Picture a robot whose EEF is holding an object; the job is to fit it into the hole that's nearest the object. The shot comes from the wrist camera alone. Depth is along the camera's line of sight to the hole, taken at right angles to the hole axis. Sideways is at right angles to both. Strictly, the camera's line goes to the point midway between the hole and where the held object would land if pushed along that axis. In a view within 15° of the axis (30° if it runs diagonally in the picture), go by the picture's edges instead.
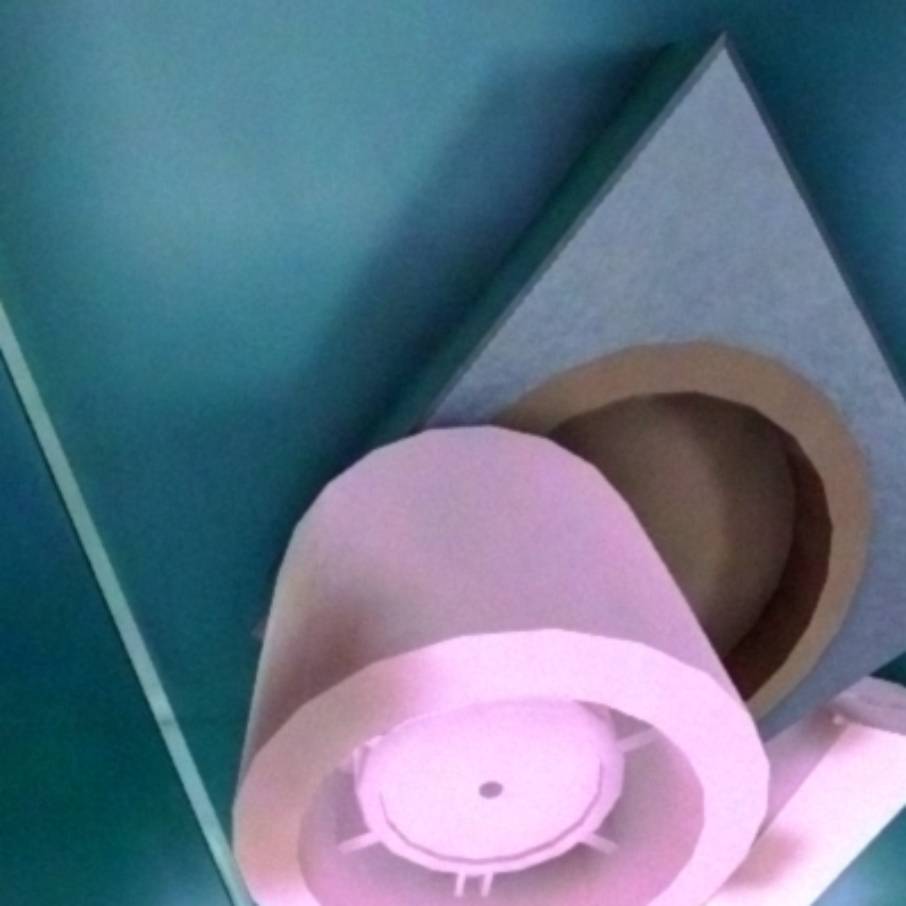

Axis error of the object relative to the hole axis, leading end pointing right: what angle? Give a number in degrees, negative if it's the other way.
0
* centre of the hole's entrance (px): (628, 613)
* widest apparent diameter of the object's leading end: 377 px
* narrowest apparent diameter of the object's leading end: 333 px
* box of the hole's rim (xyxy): [434, 391, 832, 761]
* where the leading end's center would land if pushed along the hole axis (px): (463, 616)
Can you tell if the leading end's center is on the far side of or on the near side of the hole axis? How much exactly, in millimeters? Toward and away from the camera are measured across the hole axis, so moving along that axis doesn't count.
10.1 mm to the near side
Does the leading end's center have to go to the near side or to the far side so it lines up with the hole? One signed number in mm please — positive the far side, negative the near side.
10.1
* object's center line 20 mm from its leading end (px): (477, 705)
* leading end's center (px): (465, 627)
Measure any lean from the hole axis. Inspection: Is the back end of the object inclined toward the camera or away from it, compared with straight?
The back end is inclined 3° away from the camera.
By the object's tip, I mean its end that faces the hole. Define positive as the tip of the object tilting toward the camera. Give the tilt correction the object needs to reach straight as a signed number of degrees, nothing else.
-3
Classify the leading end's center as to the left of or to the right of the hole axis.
left
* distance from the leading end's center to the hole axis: 27.8 mm
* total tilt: 3°
